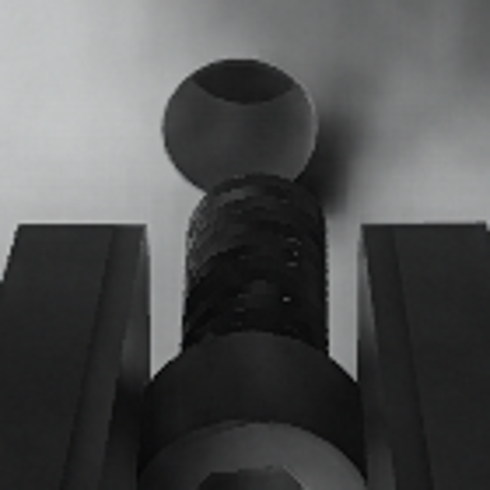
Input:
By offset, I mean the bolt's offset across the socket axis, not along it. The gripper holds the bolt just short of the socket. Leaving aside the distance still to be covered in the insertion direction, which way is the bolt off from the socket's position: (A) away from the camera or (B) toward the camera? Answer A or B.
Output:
A

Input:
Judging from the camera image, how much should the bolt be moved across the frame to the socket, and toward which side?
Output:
1.4 mm toward the left

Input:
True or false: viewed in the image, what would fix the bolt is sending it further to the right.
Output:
False

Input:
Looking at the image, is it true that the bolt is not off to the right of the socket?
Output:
No

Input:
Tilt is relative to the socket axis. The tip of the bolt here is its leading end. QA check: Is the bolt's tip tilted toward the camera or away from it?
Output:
The tip is tilted 4.5° toward the camera.
